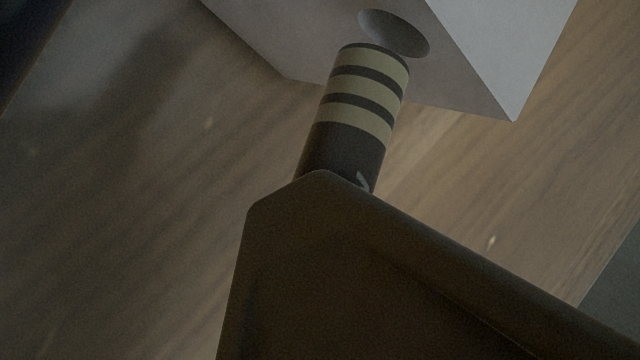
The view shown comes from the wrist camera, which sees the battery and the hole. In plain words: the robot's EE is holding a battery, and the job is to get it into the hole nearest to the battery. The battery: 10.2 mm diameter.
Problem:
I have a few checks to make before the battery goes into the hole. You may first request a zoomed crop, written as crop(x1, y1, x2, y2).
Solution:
crop(260, 0, 560, 300)
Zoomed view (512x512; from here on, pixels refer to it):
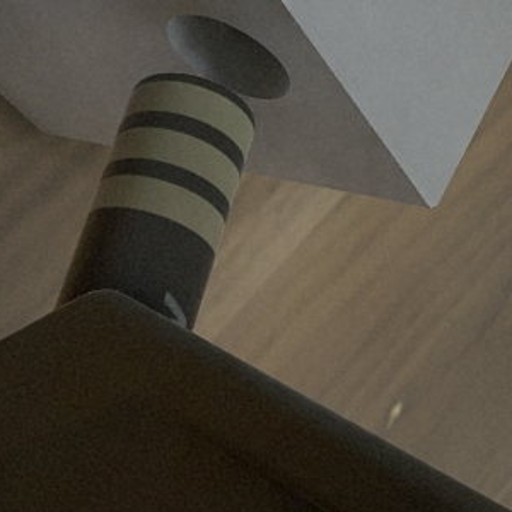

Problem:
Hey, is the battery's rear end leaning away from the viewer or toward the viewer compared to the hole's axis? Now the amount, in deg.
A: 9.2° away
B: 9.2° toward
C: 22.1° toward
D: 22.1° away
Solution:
B

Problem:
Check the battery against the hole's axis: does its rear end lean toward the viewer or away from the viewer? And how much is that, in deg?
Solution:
9.2° toward

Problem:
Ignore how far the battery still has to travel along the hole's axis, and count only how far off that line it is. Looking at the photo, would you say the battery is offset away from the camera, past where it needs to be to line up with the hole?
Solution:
No

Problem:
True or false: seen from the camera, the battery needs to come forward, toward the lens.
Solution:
False

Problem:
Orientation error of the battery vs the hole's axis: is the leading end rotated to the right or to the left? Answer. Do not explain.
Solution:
left
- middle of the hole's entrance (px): (227, 58)
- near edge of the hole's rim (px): (242, 31)
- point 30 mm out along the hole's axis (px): (48, 377)
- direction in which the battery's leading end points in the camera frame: [0.31, -0.90, 0.30]
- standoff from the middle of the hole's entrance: 5 mm
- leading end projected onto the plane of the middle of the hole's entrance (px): (227, 44)
